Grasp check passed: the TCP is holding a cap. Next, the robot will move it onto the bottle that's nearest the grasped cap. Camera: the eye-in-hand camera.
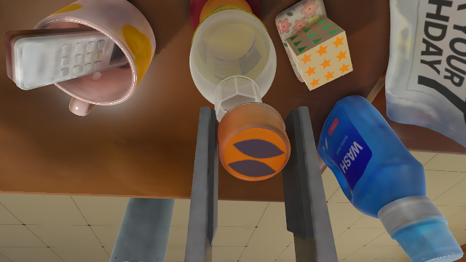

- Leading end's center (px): (251, 132)
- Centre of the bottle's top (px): (239, 113)
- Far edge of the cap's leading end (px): (254, 158)
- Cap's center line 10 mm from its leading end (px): (253, 142)
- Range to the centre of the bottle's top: 12.3 cm
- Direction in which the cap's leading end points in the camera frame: [-0.01, -0.50, 0.87]
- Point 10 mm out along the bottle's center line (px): (241, 125)
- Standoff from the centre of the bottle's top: 16.6 mm
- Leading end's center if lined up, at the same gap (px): (242, 133)
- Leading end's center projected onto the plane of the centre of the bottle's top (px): (247, 112)

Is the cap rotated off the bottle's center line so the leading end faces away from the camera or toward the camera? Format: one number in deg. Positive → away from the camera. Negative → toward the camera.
13

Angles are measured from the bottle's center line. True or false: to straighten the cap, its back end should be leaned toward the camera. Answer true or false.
false

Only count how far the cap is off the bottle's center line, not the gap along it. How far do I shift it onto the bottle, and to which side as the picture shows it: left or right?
4.6 mm to the left
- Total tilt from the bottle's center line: 13°
